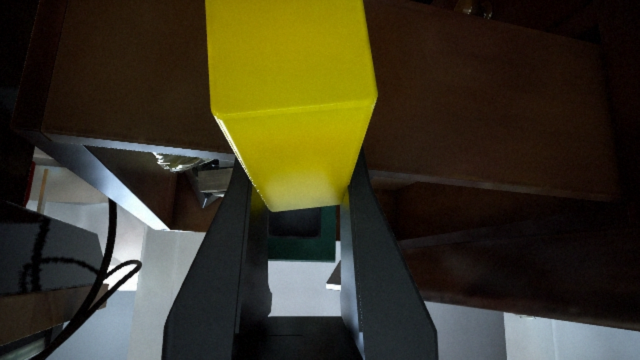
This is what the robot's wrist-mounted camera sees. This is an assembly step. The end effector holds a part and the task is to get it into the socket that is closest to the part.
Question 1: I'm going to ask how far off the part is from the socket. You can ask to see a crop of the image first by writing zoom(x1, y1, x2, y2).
zoom(140, 0, 450, 310)
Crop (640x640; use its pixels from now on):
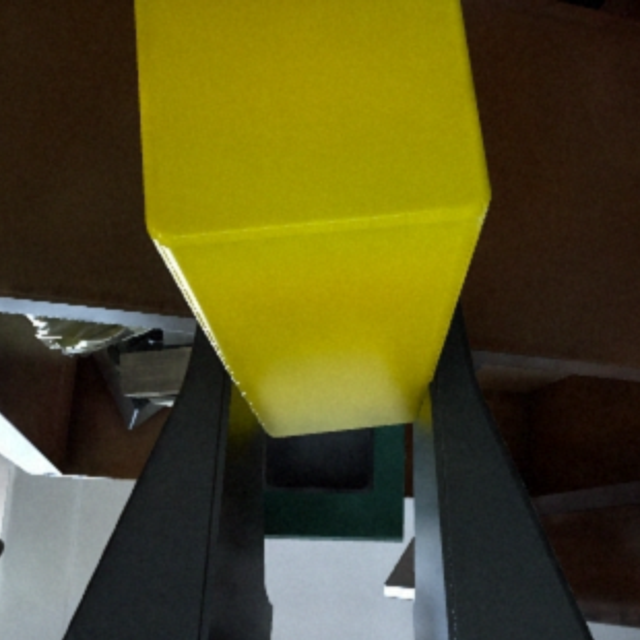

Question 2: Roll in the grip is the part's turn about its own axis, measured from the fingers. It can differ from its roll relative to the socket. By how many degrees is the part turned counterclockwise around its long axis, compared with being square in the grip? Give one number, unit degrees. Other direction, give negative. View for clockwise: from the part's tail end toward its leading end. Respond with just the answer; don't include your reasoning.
+7

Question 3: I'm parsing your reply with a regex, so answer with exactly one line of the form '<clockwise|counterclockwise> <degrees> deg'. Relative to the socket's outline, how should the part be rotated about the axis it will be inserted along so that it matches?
clockwise 8 deg

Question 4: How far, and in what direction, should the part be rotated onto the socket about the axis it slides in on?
8 degrees clockwise

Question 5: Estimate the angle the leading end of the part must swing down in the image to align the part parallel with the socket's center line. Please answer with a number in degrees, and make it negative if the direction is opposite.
-1

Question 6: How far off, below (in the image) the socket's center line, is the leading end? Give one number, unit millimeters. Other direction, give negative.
-1

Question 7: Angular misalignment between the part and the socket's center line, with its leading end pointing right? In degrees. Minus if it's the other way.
-3

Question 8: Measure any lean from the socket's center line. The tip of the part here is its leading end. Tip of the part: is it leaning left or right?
Left.
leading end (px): (335, 355)
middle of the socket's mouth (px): (318, 435)
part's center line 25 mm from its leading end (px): (331, 309)
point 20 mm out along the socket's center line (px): (310, 423)

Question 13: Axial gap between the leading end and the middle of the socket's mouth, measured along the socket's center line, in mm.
Unclear when looking along the axis: roughly 77 to 101 mm. A look from the side would help.
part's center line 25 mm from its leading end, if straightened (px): (321, 312)
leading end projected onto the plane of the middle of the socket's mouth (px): (360, 433)
